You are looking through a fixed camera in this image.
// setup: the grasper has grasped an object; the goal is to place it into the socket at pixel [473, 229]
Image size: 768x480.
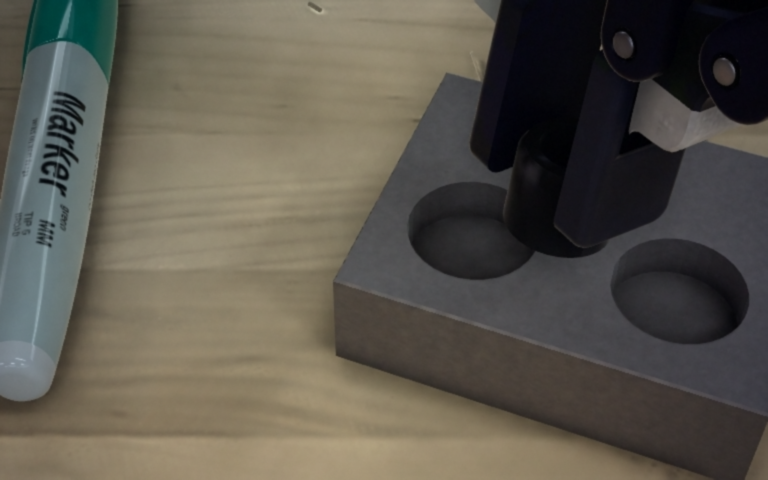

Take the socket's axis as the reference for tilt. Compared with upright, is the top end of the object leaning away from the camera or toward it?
away
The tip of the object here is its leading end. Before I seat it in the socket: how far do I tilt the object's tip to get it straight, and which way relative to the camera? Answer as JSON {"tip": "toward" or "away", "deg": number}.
{"tip": "away", "deg": 8}
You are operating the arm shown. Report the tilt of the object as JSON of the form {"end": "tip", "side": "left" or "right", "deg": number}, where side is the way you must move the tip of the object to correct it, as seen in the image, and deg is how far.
{"end": "tip", "side": "right", "deg": 5}
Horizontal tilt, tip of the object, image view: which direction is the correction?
Right
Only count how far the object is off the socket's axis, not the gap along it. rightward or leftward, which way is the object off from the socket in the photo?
rightward
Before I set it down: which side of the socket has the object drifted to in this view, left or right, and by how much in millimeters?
Right, 15.7 millimeters
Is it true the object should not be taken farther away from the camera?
No
